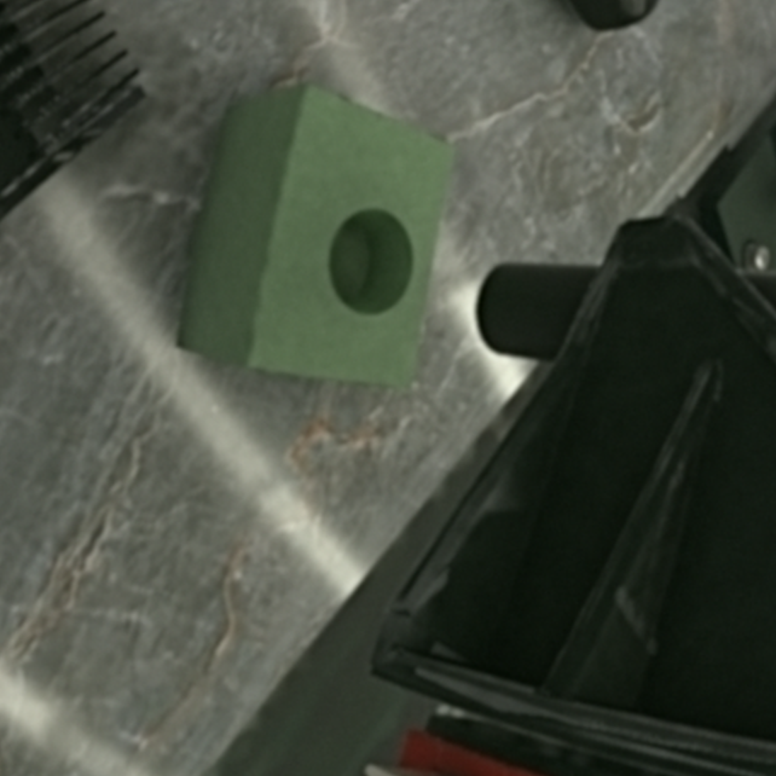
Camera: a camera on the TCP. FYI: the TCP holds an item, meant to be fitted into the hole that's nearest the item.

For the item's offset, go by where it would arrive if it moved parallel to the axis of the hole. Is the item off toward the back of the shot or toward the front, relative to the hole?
Toward the back
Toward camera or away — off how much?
17 mm away from the camera.
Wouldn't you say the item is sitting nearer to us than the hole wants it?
No
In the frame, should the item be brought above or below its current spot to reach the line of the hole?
Above
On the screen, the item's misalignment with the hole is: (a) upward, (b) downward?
(b) downward
